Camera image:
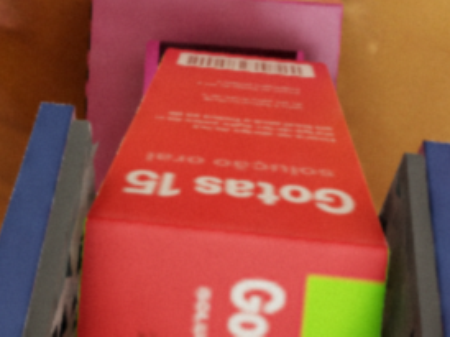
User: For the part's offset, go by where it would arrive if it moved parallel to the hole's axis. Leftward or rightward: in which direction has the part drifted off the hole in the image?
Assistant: Rightward
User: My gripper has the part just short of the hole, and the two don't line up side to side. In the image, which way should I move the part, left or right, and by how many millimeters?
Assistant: Left, 4.2 mm
